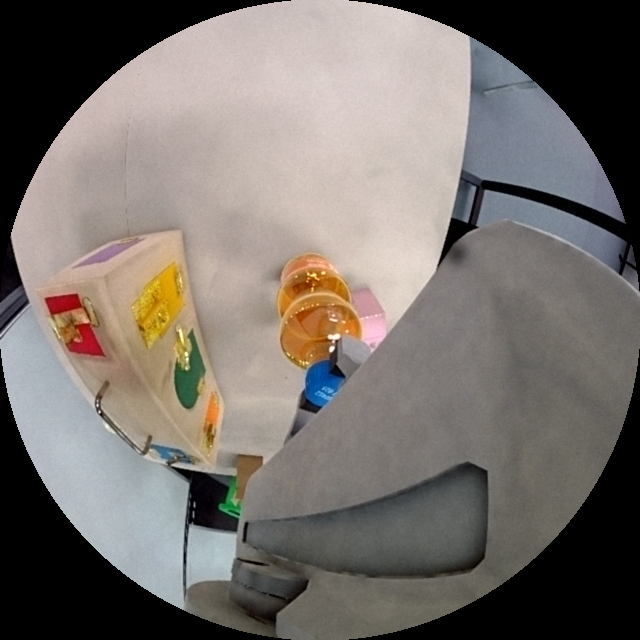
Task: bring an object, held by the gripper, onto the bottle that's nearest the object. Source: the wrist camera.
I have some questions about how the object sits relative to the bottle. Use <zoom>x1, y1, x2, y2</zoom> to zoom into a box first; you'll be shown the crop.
<zoom>280, 320, 380, 420</zoom>
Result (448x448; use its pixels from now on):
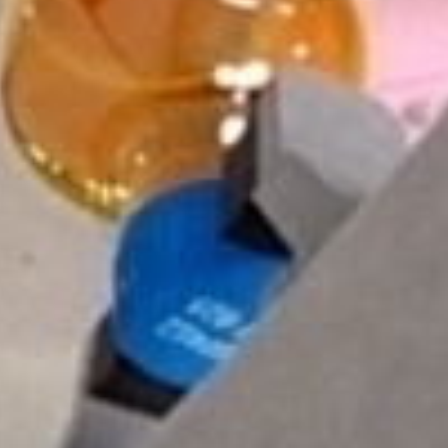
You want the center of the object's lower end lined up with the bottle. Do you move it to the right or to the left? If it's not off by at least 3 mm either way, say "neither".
neither
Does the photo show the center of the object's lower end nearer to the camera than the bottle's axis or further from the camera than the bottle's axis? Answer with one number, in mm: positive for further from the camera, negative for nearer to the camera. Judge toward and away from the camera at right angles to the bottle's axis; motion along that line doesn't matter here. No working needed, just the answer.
0.2
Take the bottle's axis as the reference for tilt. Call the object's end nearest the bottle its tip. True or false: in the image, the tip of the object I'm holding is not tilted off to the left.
True
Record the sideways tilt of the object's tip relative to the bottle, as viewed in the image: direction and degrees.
Right, 6°
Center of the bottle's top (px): (215, 223)
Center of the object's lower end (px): (222, 248)
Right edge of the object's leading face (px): (329, 234)
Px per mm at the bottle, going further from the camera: 5.0
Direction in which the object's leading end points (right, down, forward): [-0.01, -0.57, 0.82]
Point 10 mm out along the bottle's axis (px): (226, 280)
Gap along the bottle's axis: 4.4 mm
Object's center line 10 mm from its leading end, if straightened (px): (235, 307)
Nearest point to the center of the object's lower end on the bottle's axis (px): (220, 247)
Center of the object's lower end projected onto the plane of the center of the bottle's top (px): (217, 224)
